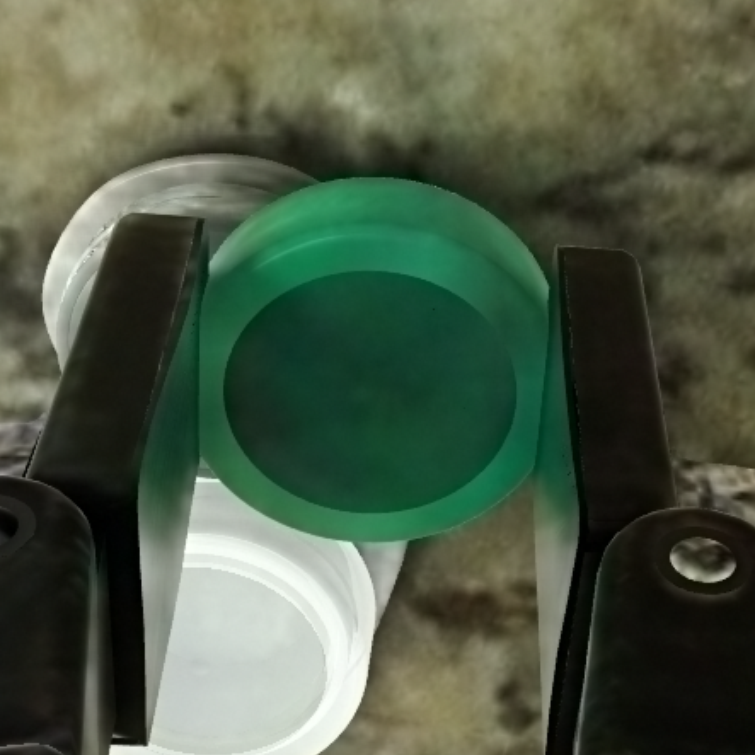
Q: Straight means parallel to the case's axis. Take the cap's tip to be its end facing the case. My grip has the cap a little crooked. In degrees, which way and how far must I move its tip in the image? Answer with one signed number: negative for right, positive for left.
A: -3°

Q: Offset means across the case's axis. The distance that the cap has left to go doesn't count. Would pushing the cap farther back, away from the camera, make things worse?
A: No

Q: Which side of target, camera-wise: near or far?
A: Near.

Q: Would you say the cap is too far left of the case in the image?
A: No

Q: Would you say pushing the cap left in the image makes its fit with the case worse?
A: No

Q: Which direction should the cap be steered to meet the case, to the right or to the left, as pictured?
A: It should be steered to the left.
